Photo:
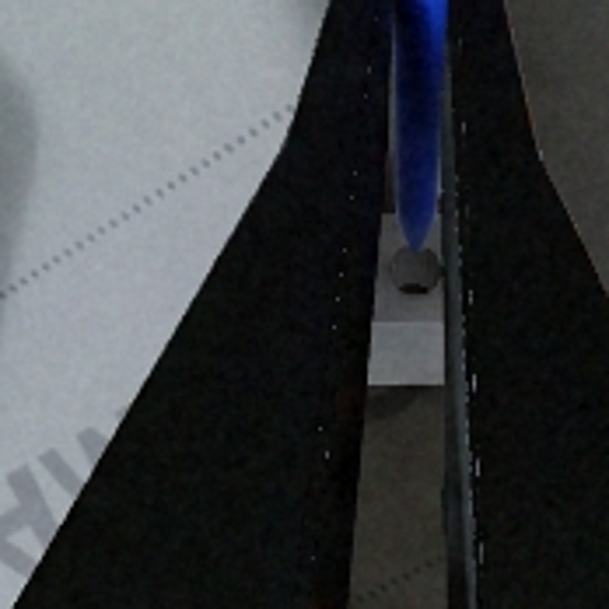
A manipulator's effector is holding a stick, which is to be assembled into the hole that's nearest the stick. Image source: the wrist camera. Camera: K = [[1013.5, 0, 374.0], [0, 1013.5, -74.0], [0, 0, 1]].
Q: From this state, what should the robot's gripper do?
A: It's lined up and straight, so push it straight in.
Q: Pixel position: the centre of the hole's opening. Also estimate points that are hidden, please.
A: (415, 269)
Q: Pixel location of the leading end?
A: (415, 247)
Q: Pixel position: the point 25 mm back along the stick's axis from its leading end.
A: (417, 170)
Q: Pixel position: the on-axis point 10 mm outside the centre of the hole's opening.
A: (416, 242)
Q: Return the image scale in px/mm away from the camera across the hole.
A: 6.2
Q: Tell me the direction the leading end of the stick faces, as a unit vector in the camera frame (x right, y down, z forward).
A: [0.02, 0.65, 0.76]
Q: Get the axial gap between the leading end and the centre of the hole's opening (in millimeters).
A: 7.8
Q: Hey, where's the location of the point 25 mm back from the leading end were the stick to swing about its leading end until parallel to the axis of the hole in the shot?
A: (418, 169)
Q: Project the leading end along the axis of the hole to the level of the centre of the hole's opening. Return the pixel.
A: (414, 268)
